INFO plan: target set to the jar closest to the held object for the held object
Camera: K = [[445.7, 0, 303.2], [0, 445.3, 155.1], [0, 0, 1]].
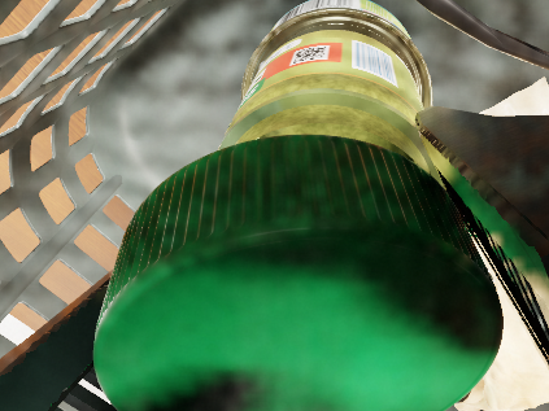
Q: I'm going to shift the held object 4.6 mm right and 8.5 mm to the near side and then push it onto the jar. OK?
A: Not yet. That move goes the wrong way. Tilt the held object's back end 10 degrees left and 5 degrees to the near side, pivoting on its leading end. Move the held object 4.6 mm right and 8.5 mm to the far side. Then guide it straight on.
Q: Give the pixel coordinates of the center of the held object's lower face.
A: (296, 274)
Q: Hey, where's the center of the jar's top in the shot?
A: (322, 226)
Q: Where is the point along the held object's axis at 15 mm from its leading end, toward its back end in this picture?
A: (302, 343)
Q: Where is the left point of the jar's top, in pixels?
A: (208, 212)
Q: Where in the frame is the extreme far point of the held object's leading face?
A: (286, 365)
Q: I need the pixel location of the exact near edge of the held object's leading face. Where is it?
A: (311, 132)
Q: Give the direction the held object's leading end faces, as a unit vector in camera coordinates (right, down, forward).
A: [-0.09, -0.58, 0.81]
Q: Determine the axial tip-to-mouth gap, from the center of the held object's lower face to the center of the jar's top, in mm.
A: 26.2
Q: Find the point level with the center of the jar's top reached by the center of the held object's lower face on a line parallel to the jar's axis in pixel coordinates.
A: (307, 197)
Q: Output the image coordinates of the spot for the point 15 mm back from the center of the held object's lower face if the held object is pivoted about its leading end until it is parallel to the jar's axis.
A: (287, 338)
